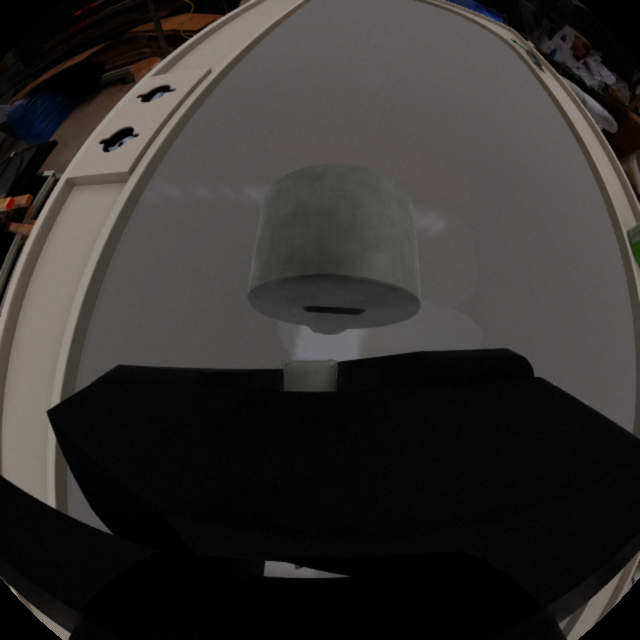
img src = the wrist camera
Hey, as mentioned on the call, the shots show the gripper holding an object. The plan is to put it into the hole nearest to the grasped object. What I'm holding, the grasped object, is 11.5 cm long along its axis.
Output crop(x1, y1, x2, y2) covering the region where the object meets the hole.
crop(230, 230, 400, 400)
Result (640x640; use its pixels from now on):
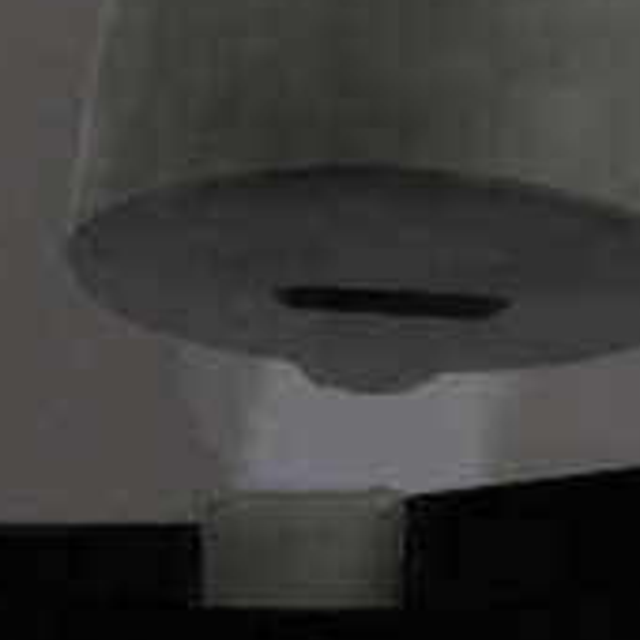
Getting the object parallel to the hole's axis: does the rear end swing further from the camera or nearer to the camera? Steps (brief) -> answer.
If it were straight, the object would be seen about 84° from end-on
It's seen about 95° from end-on
Its rear end leans 95 - 84 = 11° further from the camera, so its leading end points nearer to the camera
Answer: nearer
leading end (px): [299, 485]
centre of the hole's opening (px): [390, 302]
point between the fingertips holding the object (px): [303, 570]
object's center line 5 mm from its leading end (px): [299, 533]
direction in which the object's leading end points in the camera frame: [0.00, -1.00, 0.05]
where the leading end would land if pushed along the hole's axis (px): [311, 297]
